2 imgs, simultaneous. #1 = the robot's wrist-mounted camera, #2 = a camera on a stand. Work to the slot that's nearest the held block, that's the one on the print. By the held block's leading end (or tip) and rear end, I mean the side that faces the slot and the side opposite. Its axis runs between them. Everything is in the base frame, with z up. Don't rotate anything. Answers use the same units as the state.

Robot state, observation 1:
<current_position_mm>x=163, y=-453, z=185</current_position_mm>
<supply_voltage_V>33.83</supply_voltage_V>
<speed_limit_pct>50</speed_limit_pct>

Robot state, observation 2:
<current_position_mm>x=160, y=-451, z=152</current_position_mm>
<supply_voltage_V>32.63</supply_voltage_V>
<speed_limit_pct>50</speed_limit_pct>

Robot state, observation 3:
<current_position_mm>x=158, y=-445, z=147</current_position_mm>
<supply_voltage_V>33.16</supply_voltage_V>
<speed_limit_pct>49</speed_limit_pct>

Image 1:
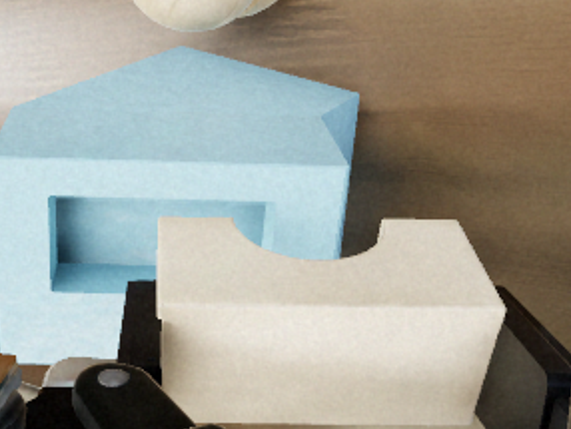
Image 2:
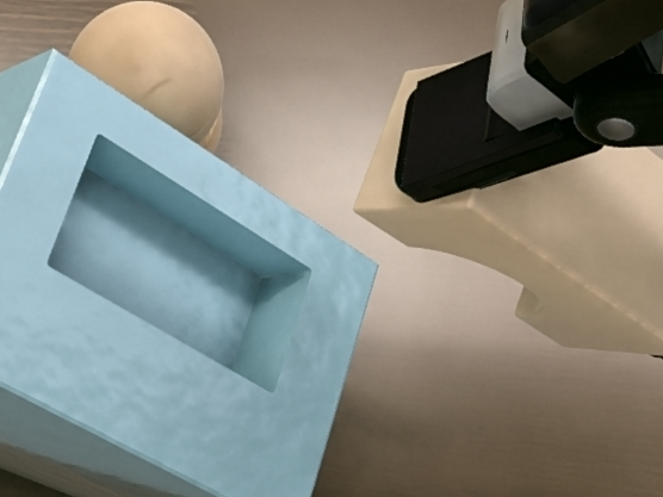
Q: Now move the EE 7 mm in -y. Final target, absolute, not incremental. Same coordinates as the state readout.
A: x=158, y=-452, z=147
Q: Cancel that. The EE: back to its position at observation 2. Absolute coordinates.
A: x=160, y=-451, z=152
